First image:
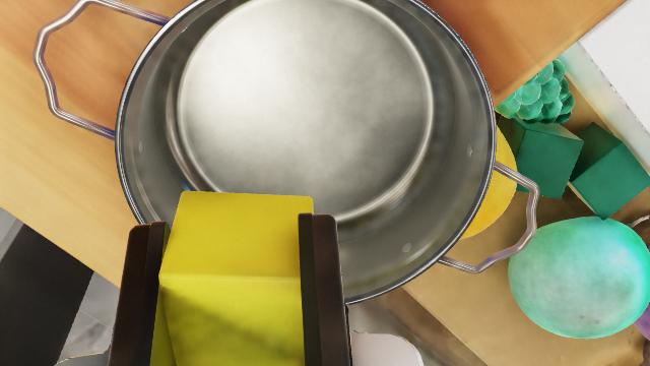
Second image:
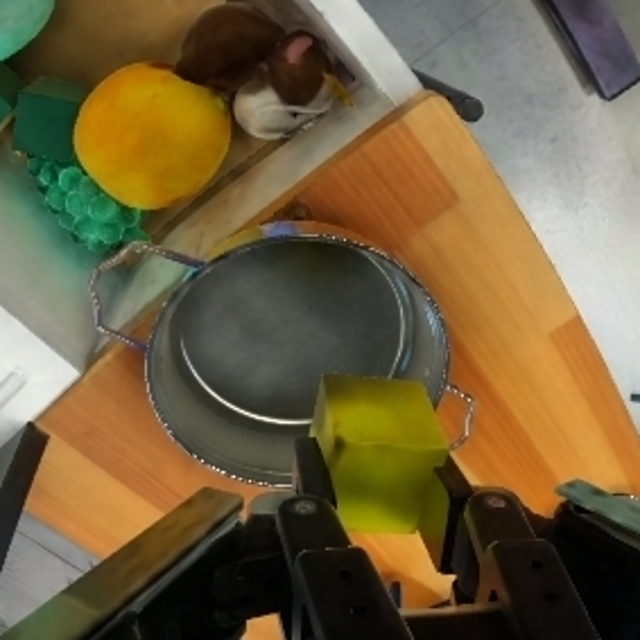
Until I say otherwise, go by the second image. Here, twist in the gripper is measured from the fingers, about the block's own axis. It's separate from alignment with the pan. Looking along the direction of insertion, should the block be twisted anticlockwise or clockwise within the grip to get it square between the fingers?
anticlockwise
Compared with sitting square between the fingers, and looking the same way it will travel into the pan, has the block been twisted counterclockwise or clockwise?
clockwise
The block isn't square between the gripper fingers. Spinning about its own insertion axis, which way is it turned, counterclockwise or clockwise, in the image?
clockwise
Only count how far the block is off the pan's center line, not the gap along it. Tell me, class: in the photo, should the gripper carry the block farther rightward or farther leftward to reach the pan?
It should carry it farther leftward.
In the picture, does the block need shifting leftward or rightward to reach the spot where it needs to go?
It needs shifting leftward.
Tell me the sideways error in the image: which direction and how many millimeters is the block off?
Right, 16.0 mm
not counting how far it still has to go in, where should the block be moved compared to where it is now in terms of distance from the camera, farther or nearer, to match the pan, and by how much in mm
farther, 2.4 mm
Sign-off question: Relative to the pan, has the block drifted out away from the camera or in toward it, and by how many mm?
In toward the camera, 2.4 mm
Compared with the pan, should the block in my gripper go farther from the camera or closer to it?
It should go farther from the camera.
